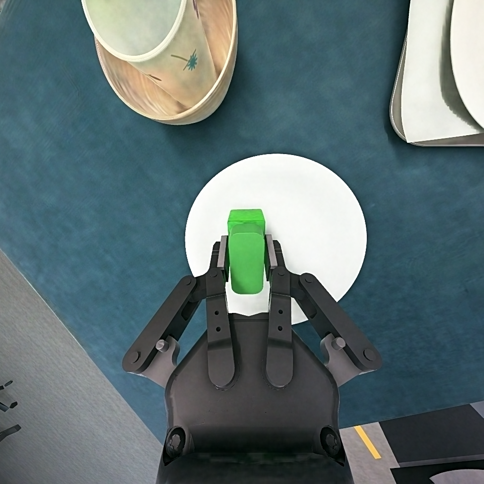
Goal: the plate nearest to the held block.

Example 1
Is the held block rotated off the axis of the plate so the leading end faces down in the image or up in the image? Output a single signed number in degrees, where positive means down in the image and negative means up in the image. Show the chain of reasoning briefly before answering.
Leading end at [246, 237]
50 mm back along its center line: [246, 262]
If it were straight, that would be at [237, 249]
The difference has a component of 12.4 px down in the image
At about 1.13 px/mm, that's 12.4 / 1.13 = 11.0 mm
Its tail end leans asin(11.0 / 50) = 13° that way, so its leading end points up in the image
Answer: -13
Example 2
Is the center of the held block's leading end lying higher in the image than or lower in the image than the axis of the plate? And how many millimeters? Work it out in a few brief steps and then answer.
Leading end at [246, 237], plate at [267, 250]
Gap along the axis ≈ 11.1 mm
Pushed straight in, it lands at [247, 235]
Its miss has a component of 14.5 px up in the image
Scale that way ≈ 0.82 px/mm
Offset = 14.5 / 0.82 = 17.7 mm
Answer: higher, 17.7 mm
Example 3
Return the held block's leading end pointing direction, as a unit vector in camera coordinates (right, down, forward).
[0.02, -0.44, 0.90]
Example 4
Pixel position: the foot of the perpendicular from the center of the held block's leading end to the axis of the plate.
[267, 253]
